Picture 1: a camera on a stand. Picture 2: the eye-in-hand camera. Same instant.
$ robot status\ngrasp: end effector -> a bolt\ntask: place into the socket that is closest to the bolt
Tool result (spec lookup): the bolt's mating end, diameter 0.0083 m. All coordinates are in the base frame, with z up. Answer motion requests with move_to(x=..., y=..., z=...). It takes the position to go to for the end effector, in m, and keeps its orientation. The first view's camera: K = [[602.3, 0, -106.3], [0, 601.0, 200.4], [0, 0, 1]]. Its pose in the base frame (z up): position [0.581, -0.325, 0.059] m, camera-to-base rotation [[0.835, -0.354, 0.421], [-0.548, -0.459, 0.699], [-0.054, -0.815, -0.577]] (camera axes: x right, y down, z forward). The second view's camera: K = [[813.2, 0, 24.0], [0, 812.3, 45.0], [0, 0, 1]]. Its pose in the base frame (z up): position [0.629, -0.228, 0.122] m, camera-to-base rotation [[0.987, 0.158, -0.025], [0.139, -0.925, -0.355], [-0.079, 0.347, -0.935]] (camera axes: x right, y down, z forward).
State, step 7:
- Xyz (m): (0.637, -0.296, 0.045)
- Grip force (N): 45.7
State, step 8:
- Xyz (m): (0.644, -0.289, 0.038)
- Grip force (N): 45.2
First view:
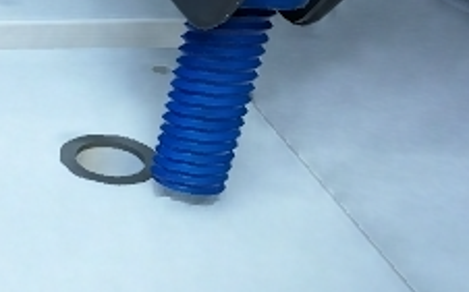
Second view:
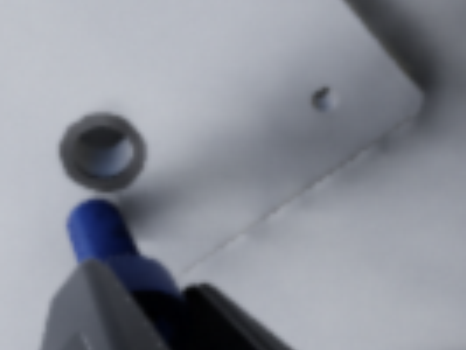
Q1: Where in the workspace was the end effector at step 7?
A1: (0.637, -0.296, 0.045)

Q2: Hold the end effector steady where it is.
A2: move_to(x=0.644, y=-0.289, z=0.038)

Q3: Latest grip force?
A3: 45.2 N

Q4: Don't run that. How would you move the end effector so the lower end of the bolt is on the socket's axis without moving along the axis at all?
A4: move_to(x=0.644, y=-0.279, z=0.038)
